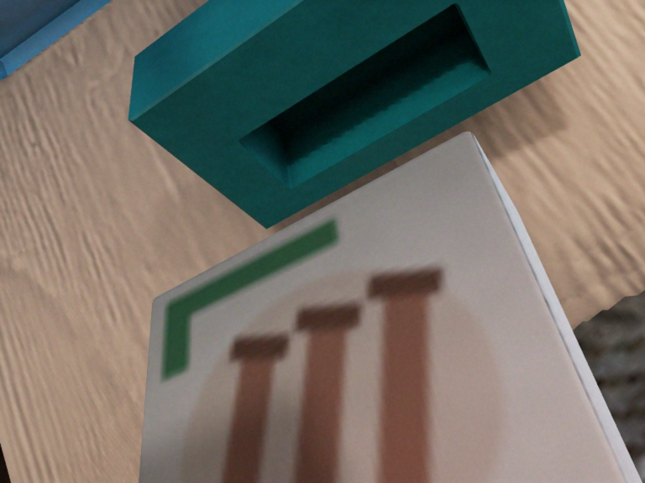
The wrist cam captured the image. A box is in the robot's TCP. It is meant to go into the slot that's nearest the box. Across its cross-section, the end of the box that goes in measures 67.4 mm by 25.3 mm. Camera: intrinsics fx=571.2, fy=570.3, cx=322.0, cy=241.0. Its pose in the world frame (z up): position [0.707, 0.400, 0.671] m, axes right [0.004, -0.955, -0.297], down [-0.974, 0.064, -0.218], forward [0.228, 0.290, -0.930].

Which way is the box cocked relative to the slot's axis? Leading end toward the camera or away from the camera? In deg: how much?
0°

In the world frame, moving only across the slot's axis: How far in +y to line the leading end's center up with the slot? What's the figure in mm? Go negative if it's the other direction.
-13.4

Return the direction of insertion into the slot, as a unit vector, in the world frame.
[0.89, 0.27, -0.36]

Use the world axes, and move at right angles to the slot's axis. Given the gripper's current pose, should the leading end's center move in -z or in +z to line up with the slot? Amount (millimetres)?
-z, 19.4 mm

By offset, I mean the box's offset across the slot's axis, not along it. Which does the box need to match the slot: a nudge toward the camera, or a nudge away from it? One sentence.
It needs a nudge away from the camera.

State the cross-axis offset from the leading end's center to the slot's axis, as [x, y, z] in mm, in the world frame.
[-3.9, -13.4, -19.4]

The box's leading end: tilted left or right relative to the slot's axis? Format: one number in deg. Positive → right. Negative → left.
0
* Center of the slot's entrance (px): (362, 108)
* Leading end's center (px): (328, 254)
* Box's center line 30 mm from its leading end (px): (355, 405)
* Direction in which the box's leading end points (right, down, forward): [-0.14, -0.77, 0.62]
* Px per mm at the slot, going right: 3.6
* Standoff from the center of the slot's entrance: 60.4 mm
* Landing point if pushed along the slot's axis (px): (293, 67)
